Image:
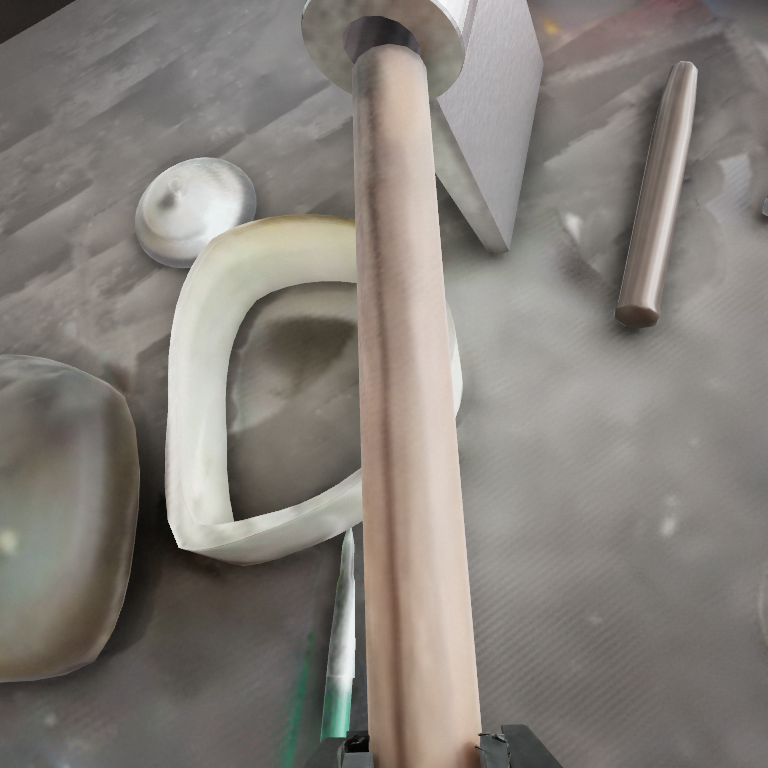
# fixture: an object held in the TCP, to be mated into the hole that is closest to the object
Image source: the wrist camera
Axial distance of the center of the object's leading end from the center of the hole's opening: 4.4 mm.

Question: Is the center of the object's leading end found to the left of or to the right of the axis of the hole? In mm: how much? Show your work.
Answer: Leading end at [388, 75], hole at [381, 48]
Gap along the axis ≈ 4.4 mm
Pushed straight in, it lands at [395, 51]
Its miss has a component of 13.9 px to the right
Scale that way ≈ 6.74 px/mm
Offset = 13.9 / 6.74 = 2.1 mm
So: right, 2.1 mm
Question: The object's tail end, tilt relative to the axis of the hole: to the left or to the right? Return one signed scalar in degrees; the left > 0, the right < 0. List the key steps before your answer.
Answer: Leading end at [388, 75]
50 mm back along its center line: [405, 385]
If it were straight, that would be at [305, 391]
The difference has a component of 91.0 px to the right
At about 8.13 px/mm, that's 91.0 / 8.13 = 11.2 mm
Its tail end leans asin(11.2 / 50) = 13° that way, so its leading end points to the left
So: -13
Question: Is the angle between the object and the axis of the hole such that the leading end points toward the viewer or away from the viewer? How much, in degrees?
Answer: away, 9°
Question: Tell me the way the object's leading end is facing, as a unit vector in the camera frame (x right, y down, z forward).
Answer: [-0.04, -0.91, 0.40]
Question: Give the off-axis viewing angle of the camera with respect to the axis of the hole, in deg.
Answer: 48°
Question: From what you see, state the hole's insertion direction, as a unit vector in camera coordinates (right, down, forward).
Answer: [0.21, -0.93, 0.29]
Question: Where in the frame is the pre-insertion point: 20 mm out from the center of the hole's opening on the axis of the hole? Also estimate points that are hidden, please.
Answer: [351, 160]
